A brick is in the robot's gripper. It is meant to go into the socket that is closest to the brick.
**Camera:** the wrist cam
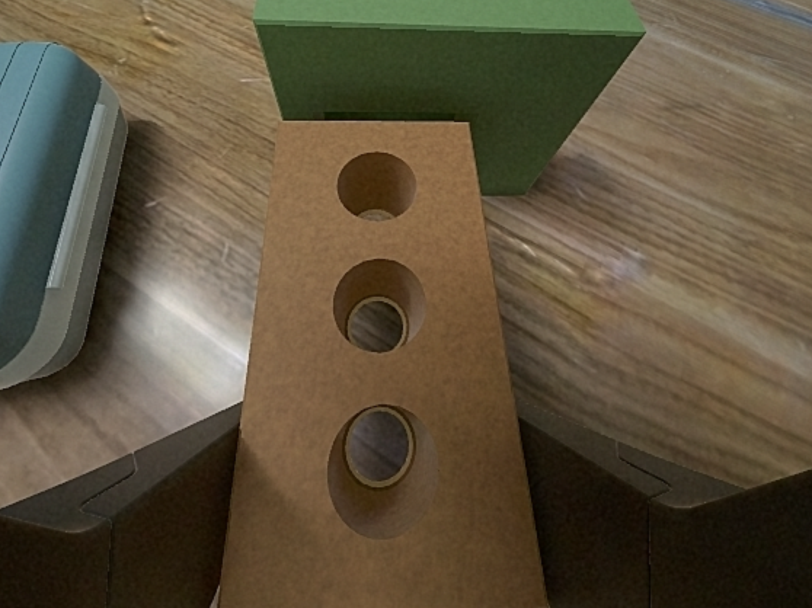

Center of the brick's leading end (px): (374, 155)
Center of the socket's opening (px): (394, 146)
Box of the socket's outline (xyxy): [312, 111, 479, 173]
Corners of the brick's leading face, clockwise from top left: (277, 119), (469, 120), (447, 181), (299, 182)
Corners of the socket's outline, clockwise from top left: (312, 111), (479, 113), (456, 172), (323, 173)
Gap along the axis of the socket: 14 mm
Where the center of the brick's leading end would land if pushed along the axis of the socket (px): (374, 120)
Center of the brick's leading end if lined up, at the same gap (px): (395, 178)

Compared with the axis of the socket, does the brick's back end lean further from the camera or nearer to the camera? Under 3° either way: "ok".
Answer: ok

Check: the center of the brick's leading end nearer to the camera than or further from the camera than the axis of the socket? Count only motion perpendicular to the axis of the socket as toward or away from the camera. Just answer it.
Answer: Nearer

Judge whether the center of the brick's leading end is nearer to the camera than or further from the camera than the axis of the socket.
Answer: Nearer
